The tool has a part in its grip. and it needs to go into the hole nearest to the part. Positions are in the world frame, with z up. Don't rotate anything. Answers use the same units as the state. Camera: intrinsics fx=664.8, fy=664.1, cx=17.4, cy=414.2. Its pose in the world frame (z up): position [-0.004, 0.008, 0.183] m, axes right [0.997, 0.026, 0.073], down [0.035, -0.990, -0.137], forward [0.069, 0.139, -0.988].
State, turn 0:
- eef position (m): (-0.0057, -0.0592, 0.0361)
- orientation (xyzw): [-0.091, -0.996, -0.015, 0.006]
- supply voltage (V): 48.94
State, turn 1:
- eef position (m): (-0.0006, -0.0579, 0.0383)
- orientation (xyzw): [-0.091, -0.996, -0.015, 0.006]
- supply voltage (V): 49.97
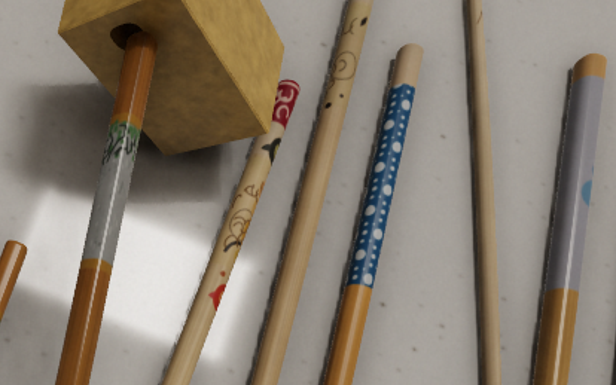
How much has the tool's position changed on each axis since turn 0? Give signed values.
(0.0051, 0.0013, 0.0022)
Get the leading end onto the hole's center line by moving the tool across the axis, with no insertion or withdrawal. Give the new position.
(-0.0040, -0.0572, 0.0376)
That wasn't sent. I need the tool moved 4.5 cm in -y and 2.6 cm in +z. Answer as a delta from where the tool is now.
(0.0000, -0.0450, 0.0260)
